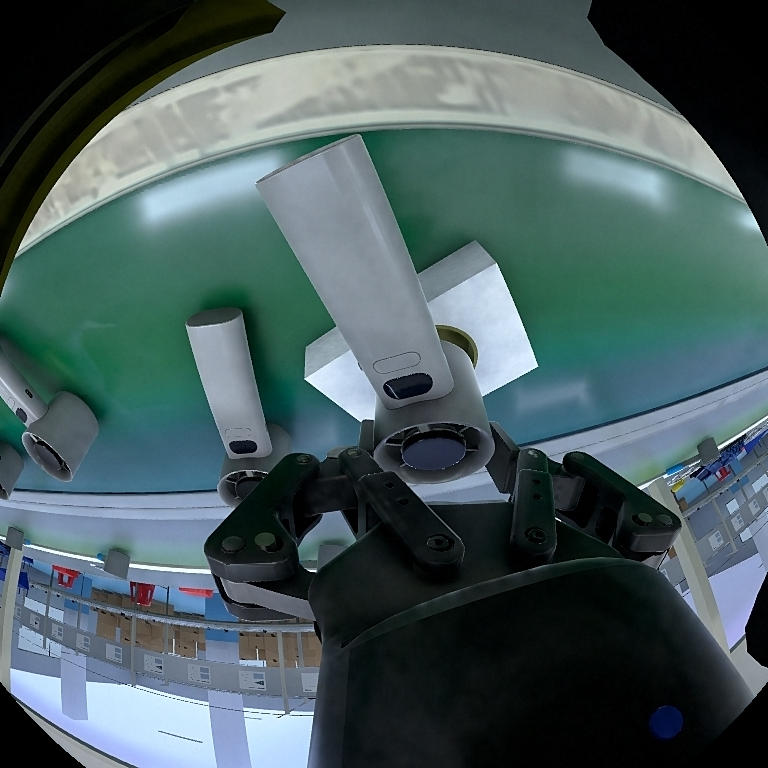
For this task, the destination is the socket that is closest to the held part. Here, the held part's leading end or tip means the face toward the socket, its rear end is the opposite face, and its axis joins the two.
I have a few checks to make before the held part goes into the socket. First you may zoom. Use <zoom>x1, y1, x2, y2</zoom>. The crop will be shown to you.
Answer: <zoom>290, 260, 520, 490</zoom>
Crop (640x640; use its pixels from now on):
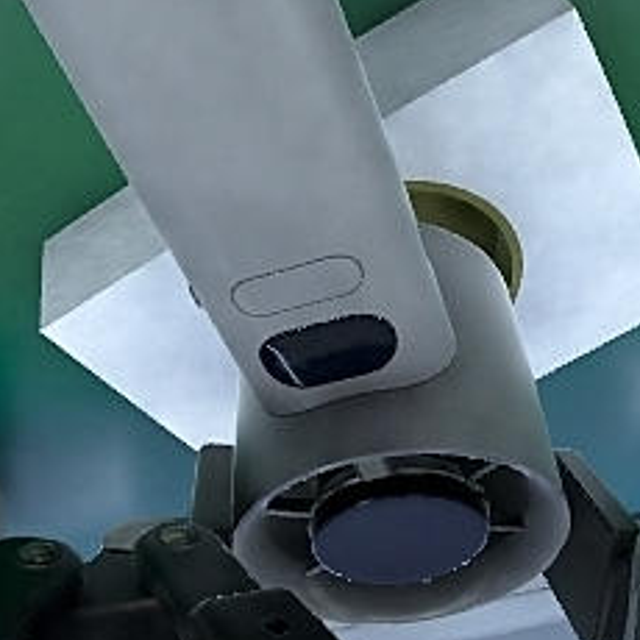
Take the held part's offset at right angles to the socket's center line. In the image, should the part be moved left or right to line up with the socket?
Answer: Right
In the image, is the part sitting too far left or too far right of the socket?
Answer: Left
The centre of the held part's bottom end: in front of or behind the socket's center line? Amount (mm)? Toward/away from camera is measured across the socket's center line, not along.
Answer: 3.0 mm in front
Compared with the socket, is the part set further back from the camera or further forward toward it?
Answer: Further forward
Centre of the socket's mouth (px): (384, 298)
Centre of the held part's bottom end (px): (376, 321)
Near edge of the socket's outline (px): (352, 199)
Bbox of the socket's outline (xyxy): [250, 190, 512, 388]
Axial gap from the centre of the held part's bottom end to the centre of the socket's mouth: 8.1 mm
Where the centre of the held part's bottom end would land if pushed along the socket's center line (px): (367, 294)
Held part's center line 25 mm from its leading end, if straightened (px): (406, 415)
